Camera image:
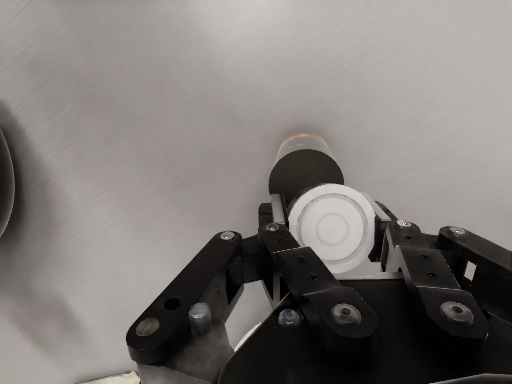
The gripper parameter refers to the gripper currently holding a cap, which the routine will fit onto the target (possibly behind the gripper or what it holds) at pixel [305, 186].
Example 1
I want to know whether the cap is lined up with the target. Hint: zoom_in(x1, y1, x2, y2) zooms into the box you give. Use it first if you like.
zoom_in(230, 100, 430, 300)
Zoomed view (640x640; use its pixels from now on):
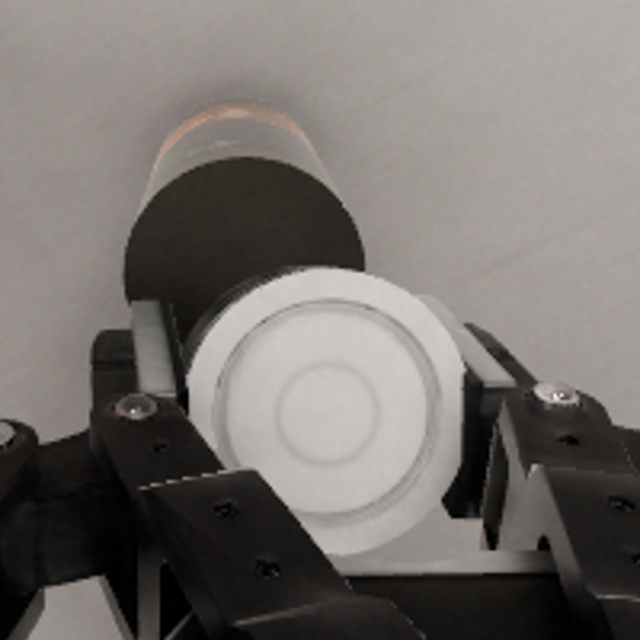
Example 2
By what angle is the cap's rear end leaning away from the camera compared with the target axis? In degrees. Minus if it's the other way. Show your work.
Leading end at (304, 398)
10 mm back along its center line: (322, 410)
If it were straight, that would be at (310, 427)
The difference has a component of 13.7 px towards the camera
At about 6.46 px/mm, that's 13.7 / 6.46 = 2.1 mm
Its rear end leans asin(2.1 / 10) = 12° that way, so its leading end points away from the camera
=> -12
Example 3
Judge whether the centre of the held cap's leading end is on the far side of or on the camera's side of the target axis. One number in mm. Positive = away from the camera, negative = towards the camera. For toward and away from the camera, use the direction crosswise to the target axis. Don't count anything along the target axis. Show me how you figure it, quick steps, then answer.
Leading end at (304, 398), target at (242, 276)
Gap along the axis ≈ 20.0 mm
Pushed straight on, it lands at (295, 351)
Its miss has a component of 81.6 px away from the camera
Scale that way ≈ 5.59 px/mm
Offset = 81.6 / 5.59 = 14.6 mm
=> 14.6
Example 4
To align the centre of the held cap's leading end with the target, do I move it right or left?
left
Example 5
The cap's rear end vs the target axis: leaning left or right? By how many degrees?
11° right
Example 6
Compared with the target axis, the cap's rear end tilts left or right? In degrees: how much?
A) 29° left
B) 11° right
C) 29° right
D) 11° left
B
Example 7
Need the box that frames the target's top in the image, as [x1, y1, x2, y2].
[123, 157, 364, 385]
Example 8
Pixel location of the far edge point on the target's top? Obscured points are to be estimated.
(258, 386)
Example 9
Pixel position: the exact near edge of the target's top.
(224, 157)
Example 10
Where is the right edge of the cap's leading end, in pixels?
(436, 378)
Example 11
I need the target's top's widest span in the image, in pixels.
243
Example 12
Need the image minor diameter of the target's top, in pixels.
227
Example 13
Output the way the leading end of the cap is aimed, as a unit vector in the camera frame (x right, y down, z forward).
[-0.02, -0.07, 1.00]
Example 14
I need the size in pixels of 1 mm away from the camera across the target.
5.7
